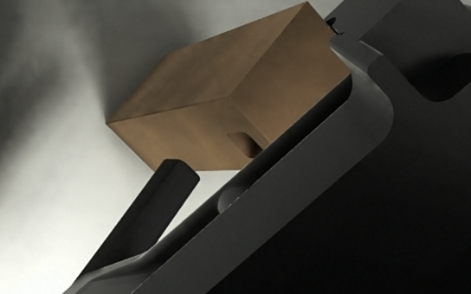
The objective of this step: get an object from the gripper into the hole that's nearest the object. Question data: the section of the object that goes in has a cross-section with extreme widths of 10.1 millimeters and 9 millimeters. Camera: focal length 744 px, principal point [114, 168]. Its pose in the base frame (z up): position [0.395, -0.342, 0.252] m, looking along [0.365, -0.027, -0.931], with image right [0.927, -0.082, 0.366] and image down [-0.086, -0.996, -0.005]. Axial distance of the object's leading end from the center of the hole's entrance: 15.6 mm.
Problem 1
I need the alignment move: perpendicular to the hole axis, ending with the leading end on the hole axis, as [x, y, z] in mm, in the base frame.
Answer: [5.6, -6.1, 4.9]
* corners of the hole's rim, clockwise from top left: [224, 133], [245, 131], [270, 157], [248, 159]
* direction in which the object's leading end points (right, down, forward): [0.58, -0.77, 0.26]
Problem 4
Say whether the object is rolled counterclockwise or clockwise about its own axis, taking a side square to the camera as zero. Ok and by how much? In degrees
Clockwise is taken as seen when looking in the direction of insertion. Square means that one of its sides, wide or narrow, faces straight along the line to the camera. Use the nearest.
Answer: 26° clockwise
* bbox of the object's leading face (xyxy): [165, 157, 201, 178]
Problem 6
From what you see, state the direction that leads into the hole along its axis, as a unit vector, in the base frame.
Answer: [0.73, 0.68, 0.00]
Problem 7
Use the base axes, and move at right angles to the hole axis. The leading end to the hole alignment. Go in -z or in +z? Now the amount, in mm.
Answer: 4.9 mm +z
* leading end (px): [183, 167]
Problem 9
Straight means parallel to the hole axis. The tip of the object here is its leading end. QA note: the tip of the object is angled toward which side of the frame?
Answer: Left
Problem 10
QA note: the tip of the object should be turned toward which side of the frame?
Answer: Right
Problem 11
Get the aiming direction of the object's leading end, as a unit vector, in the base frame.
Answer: [0.70, 0.72, -0.02]
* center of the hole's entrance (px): [247, 145]
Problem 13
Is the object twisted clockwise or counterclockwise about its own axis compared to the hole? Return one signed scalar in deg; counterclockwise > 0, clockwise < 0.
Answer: -6
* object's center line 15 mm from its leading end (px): [151, 211]
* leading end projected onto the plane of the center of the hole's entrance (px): [218, 125]
